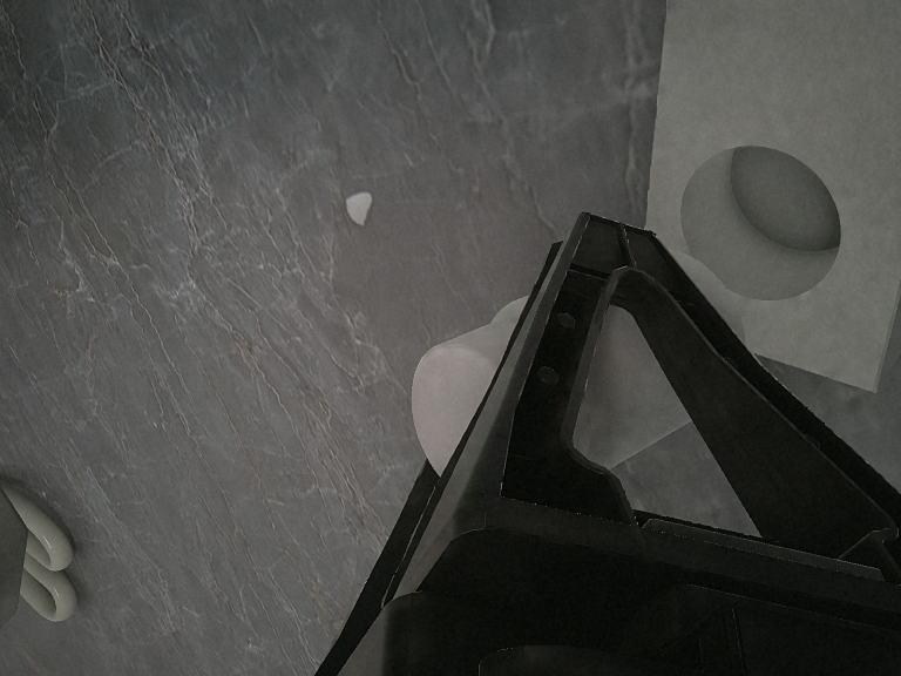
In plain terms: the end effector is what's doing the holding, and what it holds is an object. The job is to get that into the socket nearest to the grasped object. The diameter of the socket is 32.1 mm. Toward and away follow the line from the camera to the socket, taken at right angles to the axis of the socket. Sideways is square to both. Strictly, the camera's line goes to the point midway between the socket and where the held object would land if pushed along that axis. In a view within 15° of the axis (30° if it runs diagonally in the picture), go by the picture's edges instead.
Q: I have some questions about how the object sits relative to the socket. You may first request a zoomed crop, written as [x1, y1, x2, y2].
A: [421, 0, 901, 480]
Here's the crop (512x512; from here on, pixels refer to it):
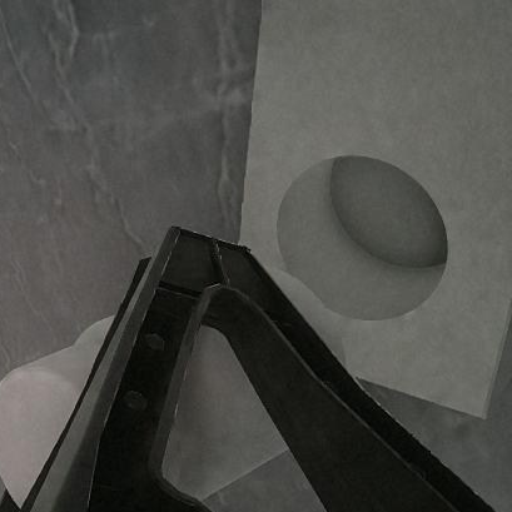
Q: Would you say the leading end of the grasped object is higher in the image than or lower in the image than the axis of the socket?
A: Lower
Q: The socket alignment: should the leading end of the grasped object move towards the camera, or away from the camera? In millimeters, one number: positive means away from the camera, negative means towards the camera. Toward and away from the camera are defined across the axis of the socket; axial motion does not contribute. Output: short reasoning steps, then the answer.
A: Leading end at [272, 350], socket at [358, 240]
Gap along the axis ≈ 35.7 mm
Pushed straight in, it lands at [356, 265]
Its miss has a component of 19.3 px away from the camera
Scale that way ≈ 4.82 px/mm
Offset = 19.3 / 4.82 = 4.0 mm
=> -4.0
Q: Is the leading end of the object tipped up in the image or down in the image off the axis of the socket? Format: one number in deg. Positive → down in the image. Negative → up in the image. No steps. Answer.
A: 12
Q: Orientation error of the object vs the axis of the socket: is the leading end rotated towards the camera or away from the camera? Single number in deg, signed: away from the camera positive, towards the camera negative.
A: -1
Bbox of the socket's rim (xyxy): [276, 156, 447, 320]
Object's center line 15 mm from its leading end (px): [215, 378]
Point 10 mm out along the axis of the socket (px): [336, 261]
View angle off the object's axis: 40°
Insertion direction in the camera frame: [0.58, -0.44, 0.68]
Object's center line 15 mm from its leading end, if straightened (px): [230, 393]
